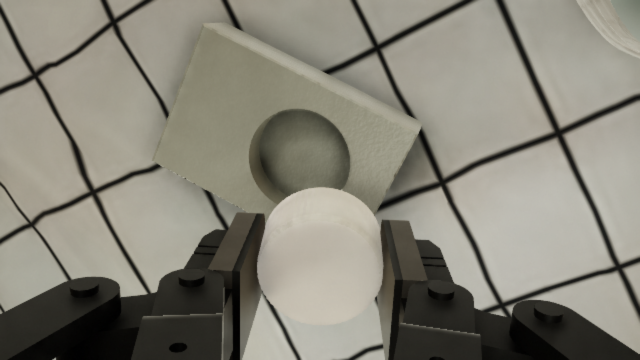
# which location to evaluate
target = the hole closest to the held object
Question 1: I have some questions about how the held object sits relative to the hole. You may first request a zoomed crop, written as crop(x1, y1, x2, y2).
crop(190, 50, 500, 360)
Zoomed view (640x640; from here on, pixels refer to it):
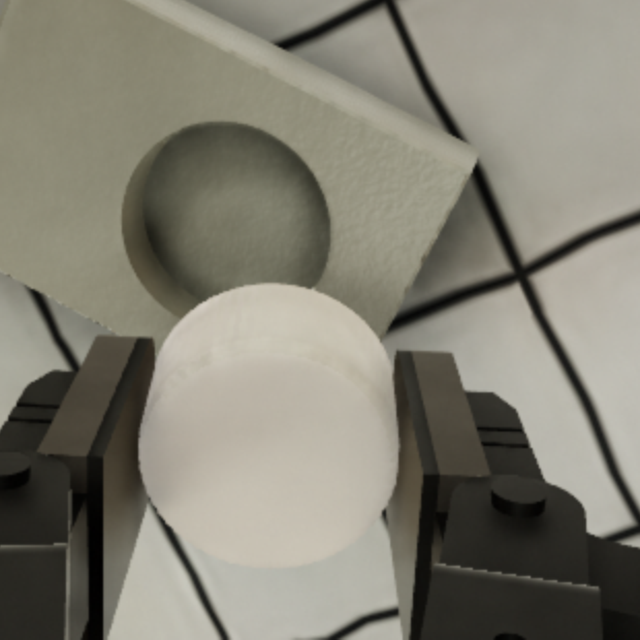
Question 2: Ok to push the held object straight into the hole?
Not yet. Swing the held object's back end 11° left and 6° up in the image, pivoting on its leading end. Shift the held object 14 mm left and 15 mm up in the image. Then slide it straight in.
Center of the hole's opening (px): (224, 229)
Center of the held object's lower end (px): (273, 395)
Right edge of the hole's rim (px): (331, 235)
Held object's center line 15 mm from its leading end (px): (268, 454)
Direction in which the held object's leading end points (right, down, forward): [0.04, -0.37, 0.93]
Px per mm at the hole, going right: 6.5
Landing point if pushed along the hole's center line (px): (314, 329)
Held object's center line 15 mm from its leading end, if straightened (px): (244, 441)
